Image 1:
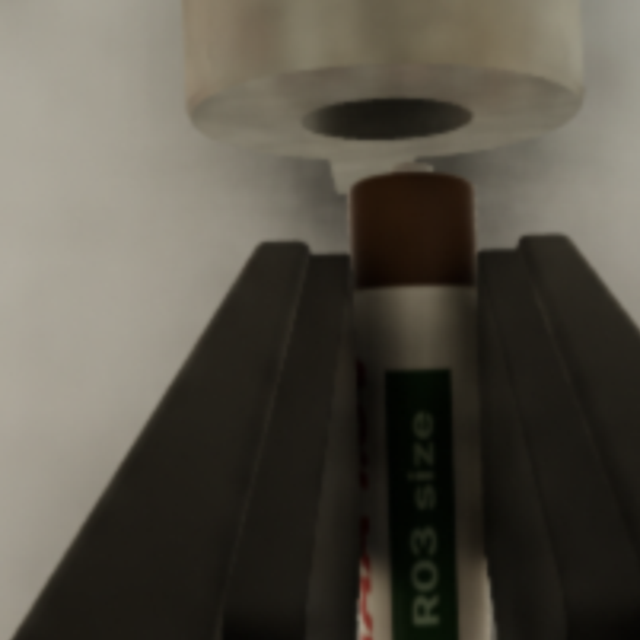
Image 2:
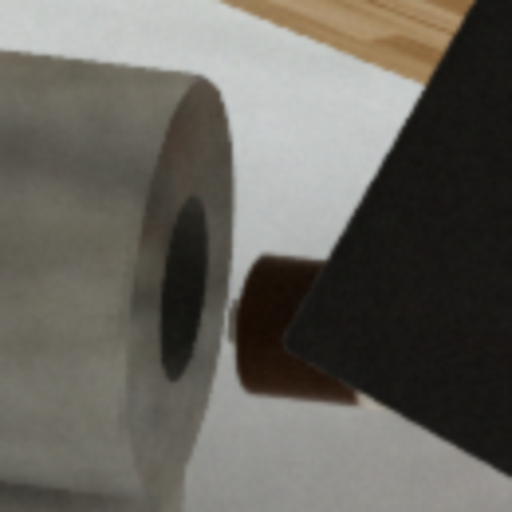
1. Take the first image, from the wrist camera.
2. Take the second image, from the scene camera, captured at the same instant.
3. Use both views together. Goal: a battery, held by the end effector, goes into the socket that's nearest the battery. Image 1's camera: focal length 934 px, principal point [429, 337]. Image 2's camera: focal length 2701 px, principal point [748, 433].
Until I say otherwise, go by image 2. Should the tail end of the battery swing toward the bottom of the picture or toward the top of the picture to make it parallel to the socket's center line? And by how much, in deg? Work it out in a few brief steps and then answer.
Leading end at [232, 321]
10 mm back along its center line: [371, 337]
If it were straight, that would be at [371, 338]
The difference has a component of 1.5 px toward the top of the picture
At about 14.07 px/mm, that's 1.5 / 14.07 = 0.1 mm
Its tail end leans asin(0.1 / 10) = 1° that way, so its leading end points toward the bottom of the picture
Answer: 1° down
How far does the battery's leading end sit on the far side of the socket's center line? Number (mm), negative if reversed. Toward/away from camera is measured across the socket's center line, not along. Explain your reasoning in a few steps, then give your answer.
Image 2: leading end at [232, 321], socket at [184, 288]
Image 1: leading end at [411, 166], socket at [387, 121]
Let g be the gap along the axis, d the offset away from image 2's camera, and s the offset downward in image 2
s ≈ 1.9 mm
In image 2 it looks 3.6 mm out along the axis: 0.97 g + 0.22 d = 3.6
In image 1 it looks 1.7 mm across the axis (right is positive): 0.92 d - 0.39 s = 1.7
Solving: g = 3.1 mm, d = 2.7 mm
Answer: 2.7
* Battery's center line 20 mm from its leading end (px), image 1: [418, 416]
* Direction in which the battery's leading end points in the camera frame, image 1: [-0.03, -1.00, 0.03]
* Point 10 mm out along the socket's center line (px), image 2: [325, 306]
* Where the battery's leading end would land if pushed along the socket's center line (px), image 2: [189, 316]
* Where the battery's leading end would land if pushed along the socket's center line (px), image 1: [409, 128]
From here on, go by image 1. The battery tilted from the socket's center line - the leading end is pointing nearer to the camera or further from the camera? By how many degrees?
1° further
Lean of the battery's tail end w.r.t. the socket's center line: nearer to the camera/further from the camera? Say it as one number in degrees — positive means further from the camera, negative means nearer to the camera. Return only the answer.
-1
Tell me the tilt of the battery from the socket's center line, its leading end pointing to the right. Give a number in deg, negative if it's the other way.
1
